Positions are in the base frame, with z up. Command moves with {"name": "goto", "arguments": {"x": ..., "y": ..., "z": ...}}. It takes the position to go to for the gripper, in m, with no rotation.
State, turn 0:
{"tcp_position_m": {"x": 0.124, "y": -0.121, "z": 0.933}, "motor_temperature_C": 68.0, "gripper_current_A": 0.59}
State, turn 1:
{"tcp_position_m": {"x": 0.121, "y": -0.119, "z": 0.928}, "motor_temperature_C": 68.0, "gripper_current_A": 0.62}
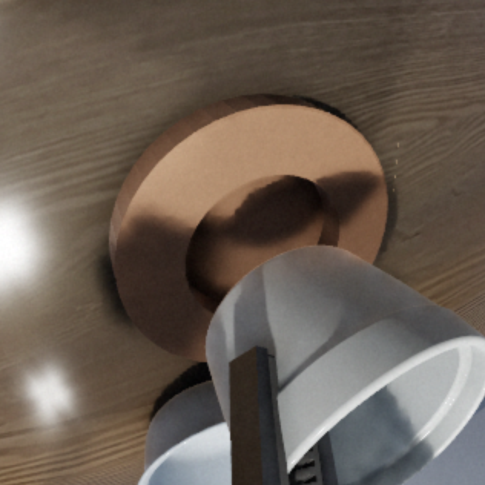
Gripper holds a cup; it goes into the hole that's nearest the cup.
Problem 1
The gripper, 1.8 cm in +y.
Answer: {"name": "goto", "arguments": {"x": 0.121, "y": -0.101, "z": 0.928}}
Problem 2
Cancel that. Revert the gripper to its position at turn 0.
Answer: {"name": "goto", "arguments": {"x": 0.124, "y": -0.121, "z": 0.933}}
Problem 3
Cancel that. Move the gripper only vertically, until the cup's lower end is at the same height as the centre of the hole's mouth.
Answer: {"name": "goto", "arguments": {"x": 0.121, "y": -0.119, "z": 0.887}}
